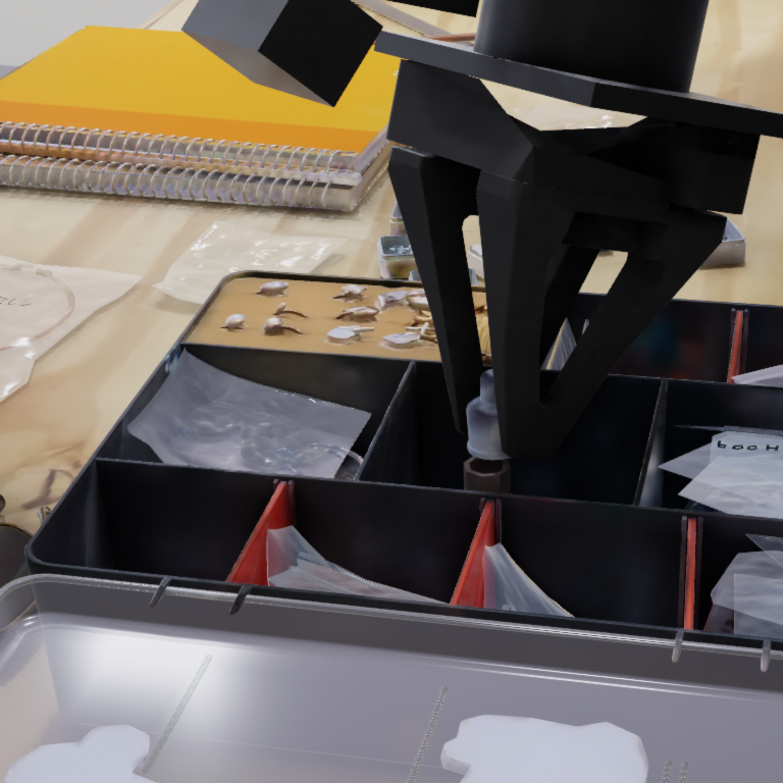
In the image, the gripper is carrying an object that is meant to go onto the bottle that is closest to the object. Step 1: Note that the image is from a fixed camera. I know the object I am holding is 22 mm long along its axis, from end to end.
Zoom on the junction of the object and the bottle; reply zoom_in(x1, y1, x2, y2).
zoom_in(410, 340, 560, 490)
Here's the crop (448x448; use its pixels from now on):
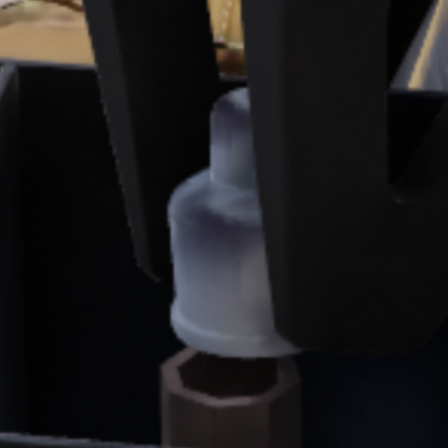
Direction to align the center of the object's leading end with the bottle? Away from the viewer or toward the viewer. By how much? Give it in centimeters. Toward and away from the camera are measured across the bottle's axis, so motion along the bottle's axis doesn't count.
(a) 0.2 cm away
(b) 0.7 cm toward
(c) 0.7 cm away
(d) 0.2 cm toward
d
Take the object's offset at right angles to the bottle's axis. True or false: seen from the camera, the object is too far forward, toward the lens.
False
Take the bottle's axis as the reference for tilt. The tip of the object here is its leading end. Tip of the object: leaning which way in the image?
Right
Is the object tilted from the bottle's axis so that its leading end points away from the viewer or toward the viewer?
Toward
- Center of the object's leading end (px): x=264, y=319
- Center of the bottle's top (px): x=230, y=372
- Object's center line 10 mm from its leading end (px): x=257, y=219
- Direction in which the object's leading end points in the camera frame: [0.09, 0.92, 0.39]
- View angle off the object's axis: 65°
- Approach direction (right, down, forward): [0.03, 0.89, 0.45]
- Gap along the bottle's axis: 0.4 cm
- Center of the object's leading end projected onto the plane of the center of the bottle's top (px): x=264, y=359
